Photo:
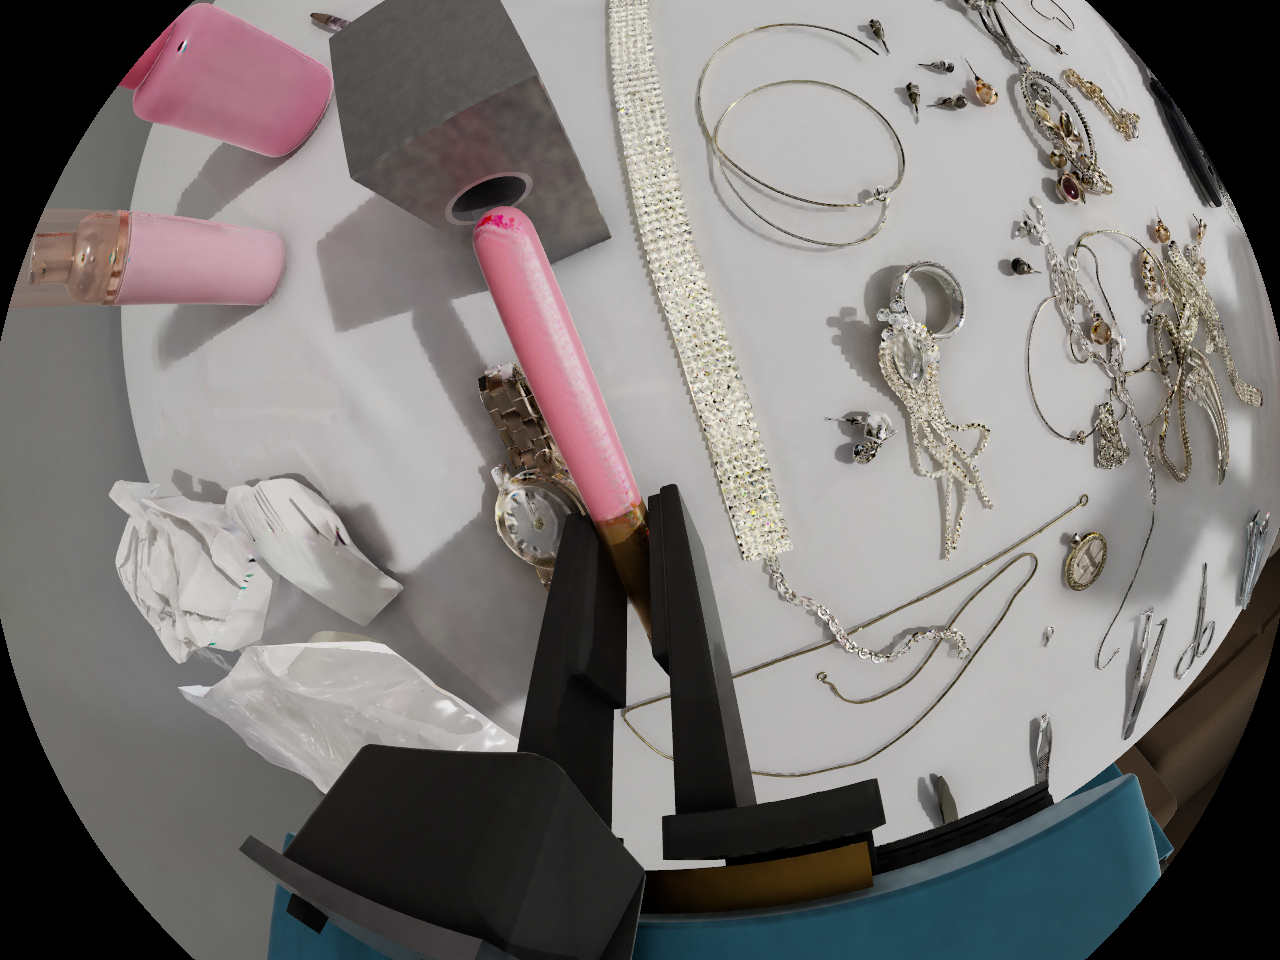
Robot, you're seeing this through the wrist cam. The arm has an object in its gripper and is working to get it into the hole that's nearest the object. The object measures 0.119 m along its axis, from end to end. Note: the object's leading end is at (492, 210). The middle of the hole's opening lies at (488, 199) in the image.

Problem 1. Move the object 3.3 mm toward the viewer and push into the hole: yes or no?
No. Swing the object's rear end 12° toward the viewer, pivoting on its leading end. Then make that move, and guide it straight in.
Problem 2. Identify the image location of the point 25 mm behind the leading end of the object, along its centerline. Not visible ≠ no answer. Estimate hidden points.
(536, 317)
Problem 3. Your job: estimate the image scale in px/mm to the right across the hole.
5.1
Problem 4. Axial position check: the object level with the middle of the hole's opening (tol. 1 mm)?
yes
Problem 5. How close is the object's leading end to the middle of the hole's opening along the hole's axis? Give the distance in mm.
0.9 mm
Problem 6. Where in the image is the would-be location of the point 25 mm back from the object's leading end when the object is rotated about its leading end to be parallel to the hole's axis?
(532, 314)
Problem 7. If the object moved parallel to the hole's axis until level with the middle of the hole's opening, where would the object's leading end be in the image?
(491, 206)
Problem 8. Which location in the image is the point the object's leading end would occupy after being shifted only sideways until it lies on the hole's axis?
(490, 202)
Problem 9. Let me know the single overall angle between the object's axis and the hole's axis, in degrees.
12
